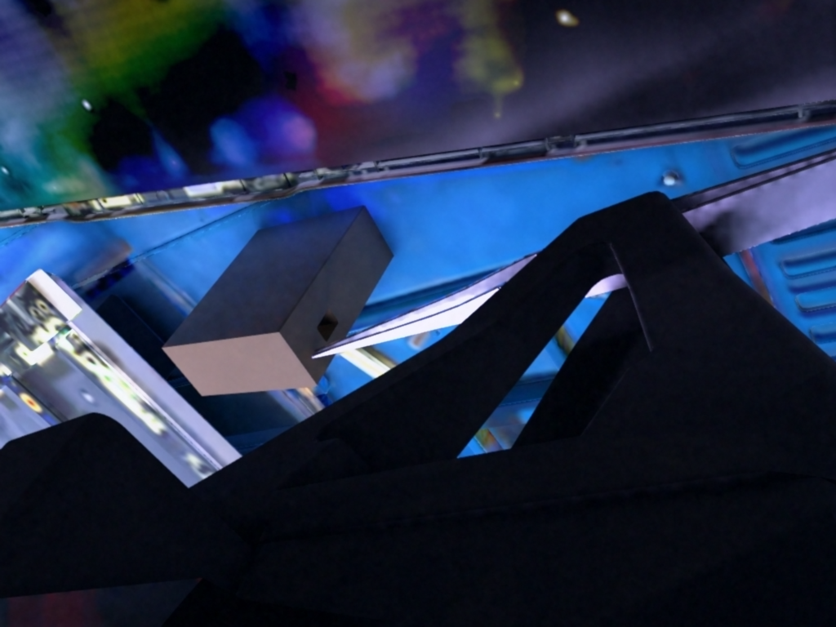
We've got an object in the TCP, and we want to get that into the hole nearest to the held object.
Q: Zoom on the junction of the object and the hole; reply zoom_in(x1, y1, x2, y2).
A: zoom_in(270, 280, 450, 460)
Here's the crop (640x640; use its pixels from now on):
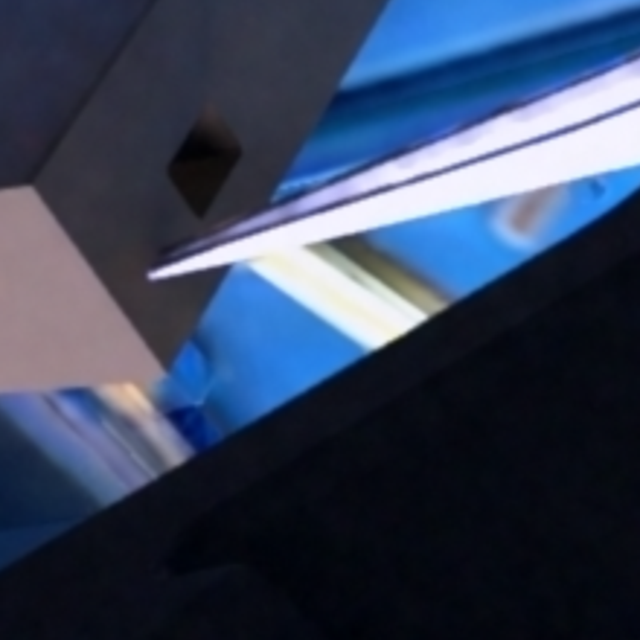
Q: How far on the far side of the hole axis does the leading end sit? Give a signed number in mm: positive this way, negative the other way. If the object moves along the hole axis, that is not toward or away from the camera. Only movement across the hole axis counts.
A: -5.8
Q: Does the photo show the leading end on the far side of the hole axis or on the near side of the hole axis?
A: Near side
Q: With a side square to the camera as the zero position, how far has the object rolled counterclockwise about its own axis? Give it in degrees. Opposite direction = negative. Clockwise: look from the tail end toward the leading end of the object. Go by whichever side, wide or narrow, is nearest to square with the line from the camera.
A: 30
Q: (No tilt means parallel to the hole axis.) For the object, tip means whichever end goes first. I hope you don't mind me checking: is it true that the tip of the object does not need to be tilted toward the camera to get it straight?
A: No
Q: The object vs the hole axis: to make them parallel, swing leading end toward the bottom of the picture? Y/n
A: No
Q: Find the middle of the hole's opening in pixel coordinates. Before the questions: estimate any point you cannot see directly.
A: (205, 160)
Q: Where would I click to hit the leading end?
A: (157, 263)
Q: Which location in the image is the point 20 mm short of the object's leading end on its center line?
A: (421, 176)
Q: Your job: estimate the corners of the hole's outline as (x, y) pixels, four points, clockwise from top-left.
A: (210, 98), (244, 150), (200, 223), (164, 170)
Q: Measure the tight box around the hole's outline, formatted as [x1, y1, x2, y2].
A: [164, 98, 244, 223]
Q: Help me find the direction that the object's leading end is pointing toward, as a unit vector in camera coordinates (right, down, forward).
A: [-0.78, 0.26, 0.57]
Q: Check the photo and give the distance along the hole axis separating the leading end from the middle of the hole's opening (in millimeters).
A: 0.4
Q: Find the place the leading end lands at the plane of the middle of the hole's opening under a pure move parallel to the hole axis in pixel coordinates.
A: (152, 264)
